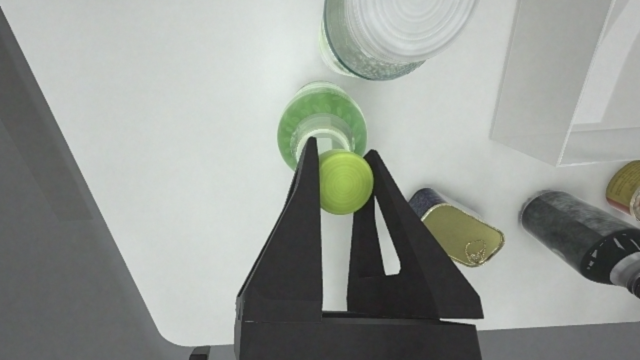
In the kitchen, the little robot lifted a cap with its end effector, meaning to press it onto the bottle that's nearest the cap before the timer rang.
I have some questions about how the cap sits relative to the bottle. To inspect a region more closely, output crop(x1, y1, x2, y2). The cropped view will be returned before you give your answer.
crop(260, 110, 390, 240)
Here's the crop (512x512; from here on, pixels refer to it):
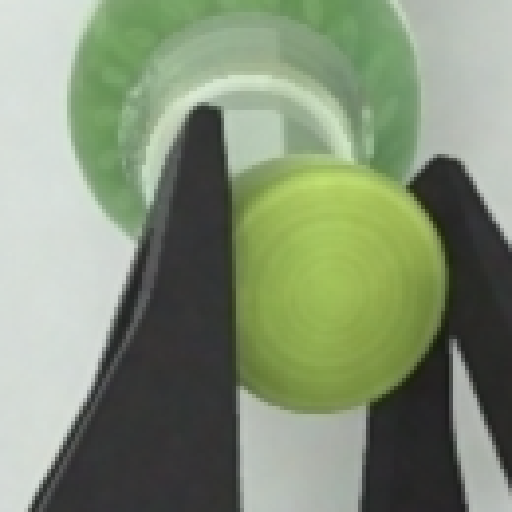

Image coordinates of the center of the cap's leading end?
[302, 274]

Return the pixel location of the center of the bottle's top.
[249, 204]

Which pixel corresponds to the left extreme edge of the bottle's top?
[152, 218]

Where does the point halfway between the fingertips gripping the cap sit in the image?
[313, 153]

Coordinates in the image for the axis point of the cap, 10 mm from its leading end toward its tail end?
[326, 291]

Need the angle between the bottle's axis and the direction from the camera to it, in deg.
20

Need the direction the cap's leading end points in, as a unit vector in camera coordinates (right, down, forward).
[-0.21, -0.21, 0.95]

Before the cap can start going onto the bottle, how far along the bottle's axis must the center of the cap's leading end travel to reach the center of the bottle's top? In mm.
10 mm

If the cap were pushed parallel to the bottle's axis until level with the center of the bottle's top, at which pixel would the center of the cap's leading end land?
[296, 242]

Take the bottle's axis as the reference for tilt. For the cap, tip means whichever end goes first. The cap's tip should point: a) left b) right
b

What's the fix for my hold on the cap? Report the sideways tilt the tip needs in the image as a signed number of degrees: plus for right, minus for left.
13°

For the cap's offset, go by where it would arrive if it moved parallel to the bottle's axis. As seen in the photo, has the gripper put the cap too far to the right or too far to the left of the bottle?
It has put it too far to the right.

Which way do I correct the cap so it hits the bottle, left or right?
left

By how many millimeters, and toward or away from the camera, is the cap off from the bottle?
6 mm away from the camera.

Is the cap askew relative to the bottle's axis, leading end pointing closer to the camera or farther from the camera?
farther

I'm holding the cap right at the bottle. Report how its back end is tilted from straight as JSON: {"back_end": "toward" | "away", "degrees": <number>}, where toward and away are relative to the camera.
{"back_end": "toward", "degrees": 10}
